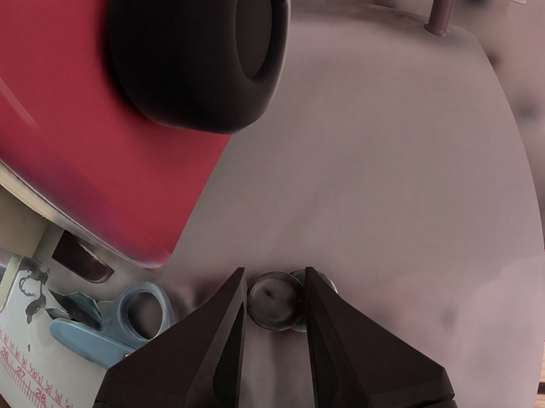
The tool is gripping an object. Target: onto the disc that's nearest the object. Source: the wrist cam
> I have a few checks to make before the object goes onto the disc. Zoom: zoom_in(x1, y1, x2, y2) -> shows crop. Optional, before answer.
zoom_in(190, 198, 400, 408)
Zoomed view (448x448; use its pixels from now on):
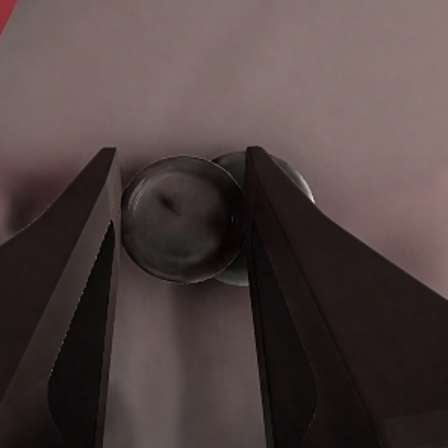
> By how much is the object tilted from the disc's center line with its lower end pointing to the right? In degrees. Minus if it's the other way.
-4.0
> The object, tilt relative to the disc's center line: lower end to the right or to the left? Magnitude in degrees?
4.0° left
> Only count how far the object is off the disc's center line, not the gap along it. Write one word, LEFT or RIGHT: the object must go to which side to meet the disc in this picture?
RIGHT
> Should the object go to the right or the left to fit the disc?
It should go to the right.
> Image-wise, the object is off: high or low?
Low
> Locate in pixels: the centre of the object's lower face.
(182, 220)
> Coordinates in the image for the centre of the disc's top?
(246, 216)
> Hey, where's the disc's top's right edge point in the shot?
(316, 212)
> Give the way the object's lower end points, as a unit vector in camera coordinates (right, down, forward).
[0.02, 0.48, 0.87]
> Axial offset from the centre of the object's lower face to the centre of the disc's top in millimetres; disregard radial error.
Unclear from nearly end-on: roughly 0 to 8 mm. A look from the side would help.
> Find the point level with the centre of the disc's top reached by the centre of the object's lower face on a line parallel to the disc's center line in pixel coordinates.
(184, 222)
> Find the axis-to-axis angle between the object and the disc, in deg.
4.0
